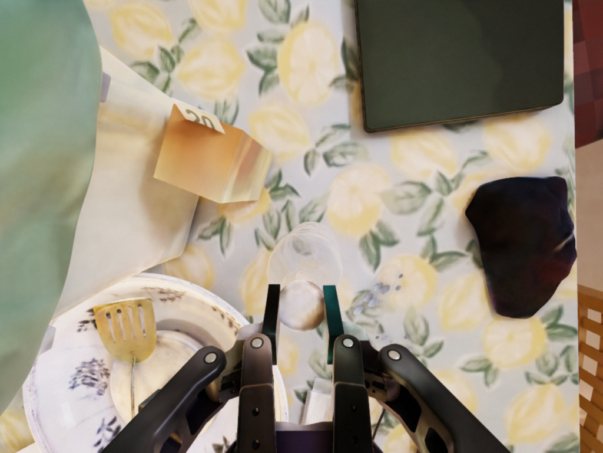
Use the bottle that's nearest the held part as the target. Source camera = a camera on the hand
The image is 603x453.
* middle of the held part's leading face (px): [301, 303]
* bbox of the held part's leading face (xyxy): [277, 279, 325, 327]
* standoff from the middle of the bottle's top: 5.8 mm
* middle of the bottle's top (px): [296, 295]
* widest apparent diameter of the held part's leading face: 49 px
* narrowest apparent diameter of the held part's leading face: 47 px

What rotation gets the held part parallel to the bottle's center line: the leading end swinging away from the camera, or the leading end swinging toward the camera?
toward
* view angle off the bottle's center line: 21 degrees
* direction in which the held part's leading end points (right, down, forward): [-0.01, 0.15, 0.99]
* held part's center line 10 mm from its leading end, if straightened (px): [299, 310]
